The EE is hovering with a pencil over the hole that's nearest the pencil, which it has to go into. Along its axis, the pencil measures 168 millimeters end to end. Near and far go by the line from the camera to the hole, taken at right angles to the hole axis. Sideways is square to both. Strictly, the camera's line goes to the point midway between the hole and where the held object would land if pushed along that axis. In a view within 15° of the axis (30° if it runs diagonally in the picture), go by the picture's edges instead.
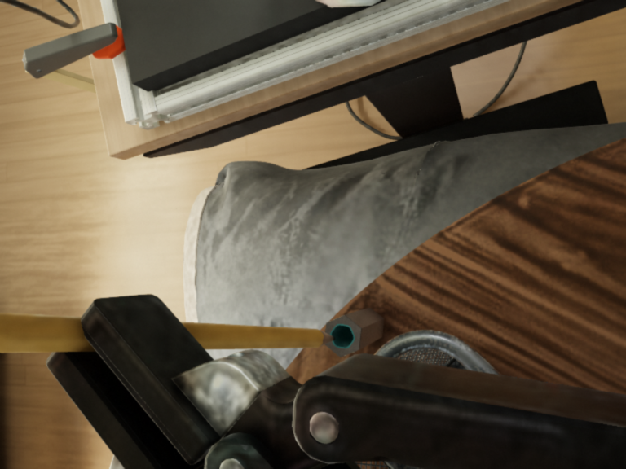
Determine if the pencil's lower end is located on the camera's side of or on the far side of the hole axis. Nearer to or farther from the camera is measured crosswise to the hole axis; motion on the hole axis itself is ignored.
far side
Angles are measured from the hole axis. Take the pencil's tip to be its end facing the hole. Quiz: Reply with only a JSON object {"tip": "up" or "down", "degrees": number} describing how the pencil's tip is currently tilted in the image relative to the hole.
{"tip": "down", "degrees": 9}
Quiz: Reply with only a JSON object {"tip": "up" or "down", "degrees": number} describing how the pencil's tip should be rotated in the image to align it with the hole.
{"tip": "up", "degrees": 9}
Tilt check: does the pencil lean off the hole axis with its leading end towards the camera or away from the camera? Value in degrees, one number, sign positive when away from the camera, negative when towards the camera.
-4
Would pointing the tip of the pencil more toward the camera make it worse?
Yes
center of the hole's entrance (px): (342, 336)
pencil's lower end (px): (334, 338)
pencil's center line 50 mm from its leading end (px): (271, 337)
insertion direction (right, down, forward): [0.33, 0.06, 0.94]
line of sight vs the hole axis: 18 degrees
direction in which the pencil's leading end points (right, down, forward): [0.45, 0.17, 0.88]
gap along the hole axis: 3.4 mm
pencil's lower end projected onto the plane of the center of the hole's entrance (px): (336, 337)
